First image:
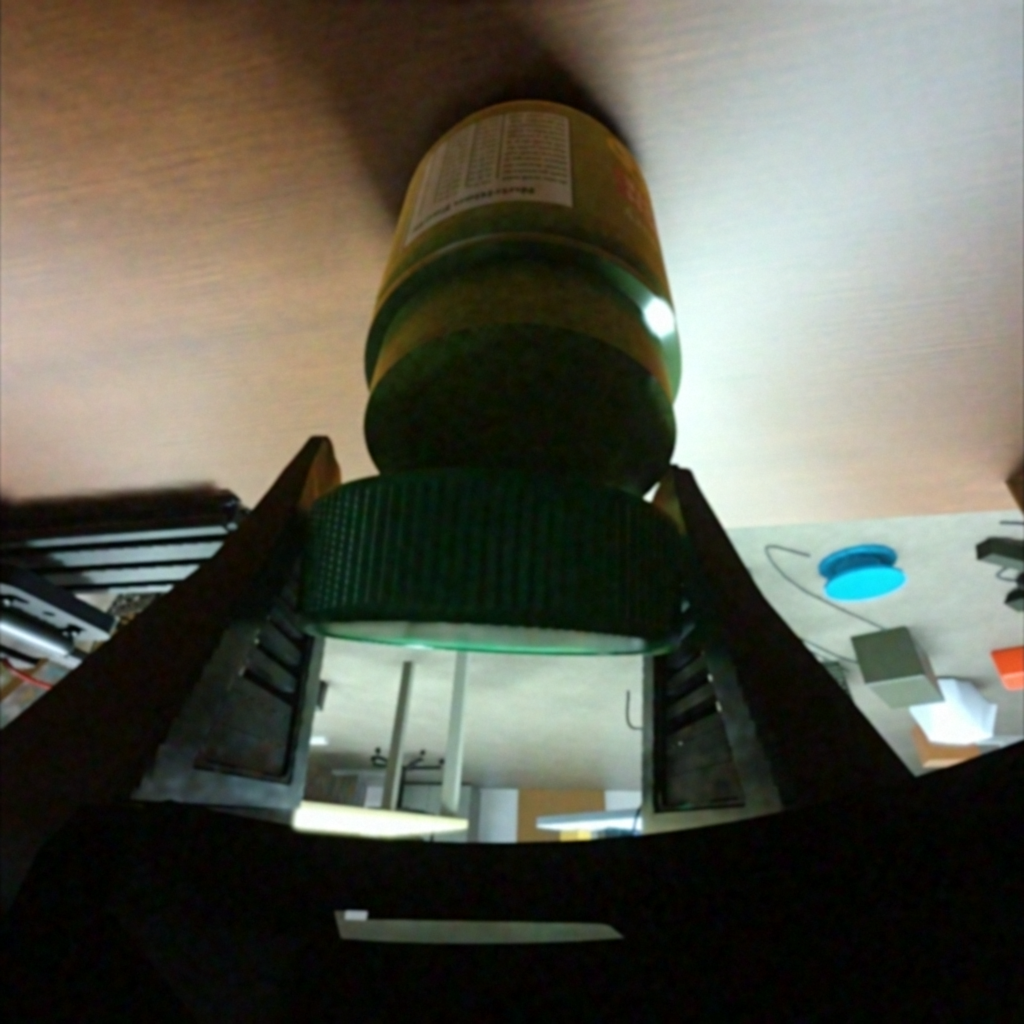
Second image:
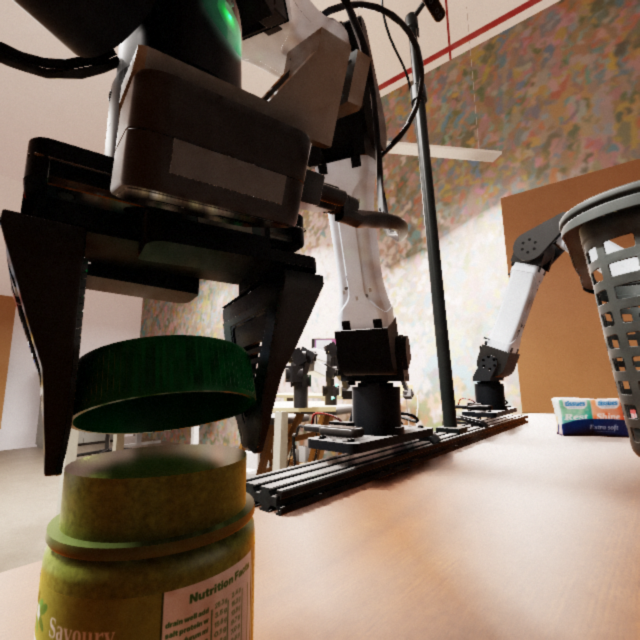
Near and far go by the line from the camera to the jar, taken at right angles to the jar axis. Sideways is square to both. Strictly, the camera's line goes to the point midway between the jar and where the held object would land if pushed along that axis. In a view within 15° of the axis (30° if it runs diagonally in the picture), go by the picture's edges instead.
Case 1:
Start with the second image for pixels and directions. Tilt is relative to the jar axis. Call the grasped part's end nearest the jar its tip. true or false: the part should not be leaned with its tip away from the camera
false
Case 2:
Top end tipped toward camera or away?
away
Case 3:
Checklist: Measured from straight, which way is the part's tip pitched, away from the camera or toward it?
The tip is pitched 16.2° toward the camera.
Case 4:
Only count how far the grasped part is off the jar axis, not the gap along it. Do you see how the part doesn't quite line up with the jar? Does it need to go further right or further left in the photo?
It needs to go further left.
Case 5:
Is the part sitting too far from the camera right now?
Yes
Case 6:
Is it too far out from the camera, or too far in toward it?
Too far out from the camera, 7.6 mm.
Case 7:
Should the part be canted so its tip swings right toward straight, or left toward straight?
Left
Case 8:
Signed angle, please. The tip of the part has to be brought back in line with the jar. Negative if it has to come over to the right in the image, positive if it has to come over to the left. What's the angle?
4.6°
